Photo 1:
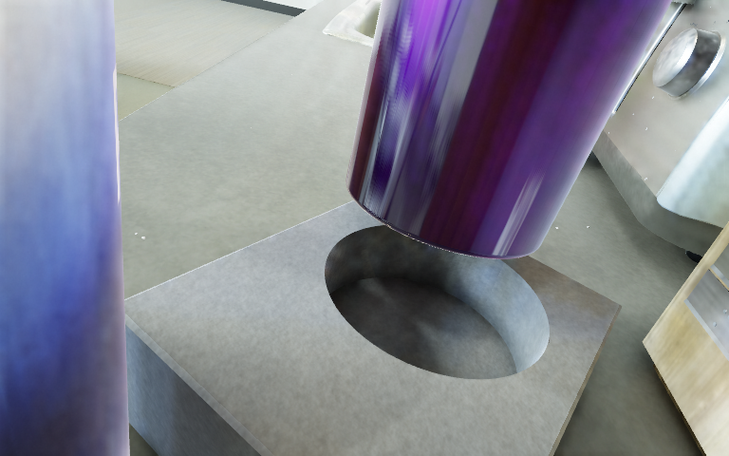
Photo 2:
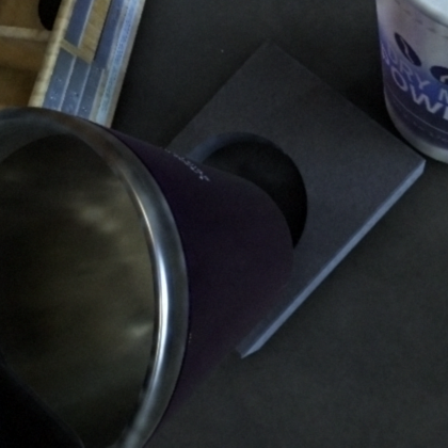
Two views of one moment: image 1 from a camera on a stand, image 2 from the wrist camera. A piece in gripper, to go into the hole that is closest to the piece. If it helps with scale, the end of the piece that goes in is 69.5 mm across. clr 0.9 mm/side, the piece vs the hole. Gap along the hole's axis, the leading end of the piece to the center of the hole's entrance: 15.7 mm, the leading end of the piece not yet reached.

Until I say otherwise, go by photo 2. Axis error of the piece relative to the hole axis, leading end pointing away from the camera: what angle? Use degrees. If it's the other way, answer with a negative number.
-1

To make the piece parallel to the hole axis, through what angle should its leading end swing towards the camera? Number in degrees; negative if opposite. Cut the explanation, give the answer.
-1

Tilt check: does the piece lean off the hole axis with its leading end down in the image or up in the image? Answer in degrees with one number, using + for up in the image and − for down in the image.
+6

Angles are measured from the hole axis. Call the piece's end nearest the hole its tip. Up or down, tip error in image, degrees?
Up 6°

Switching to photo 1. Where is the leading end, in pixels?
[441, 208]

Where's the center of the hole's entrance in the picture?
[437, 287]

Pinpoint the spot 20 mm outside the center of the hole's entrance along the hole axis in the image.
[457, 235]

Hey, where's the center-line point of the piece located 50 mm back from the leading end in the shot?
[495, 56]

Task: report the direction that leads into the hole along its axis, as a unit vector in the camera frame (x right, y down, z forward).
[-0.22, 0.83, 0.51]

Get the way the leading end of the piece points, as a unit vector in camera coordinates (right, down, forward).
[-0.25, 0.87, 0.41]

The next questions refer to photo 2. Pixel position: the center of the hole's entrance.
[235, 200]

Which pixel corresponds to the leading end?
[222, 246]

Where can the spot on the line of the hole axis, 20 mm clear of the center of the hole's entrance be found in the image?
[224, 195]

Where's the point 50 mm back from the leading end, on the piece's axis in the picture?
[181, 254]

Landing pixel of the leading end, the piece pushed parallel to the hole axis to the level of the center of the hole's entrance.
[230, 248]

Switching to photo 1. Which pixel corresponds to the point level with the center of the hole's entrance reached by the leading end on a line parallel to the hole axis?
[428, 246]

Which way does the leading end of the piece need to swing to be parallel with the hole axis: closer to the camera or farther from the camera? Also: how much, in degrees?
Farther, 6°

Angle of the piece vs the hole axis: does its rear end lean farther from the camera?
Yes
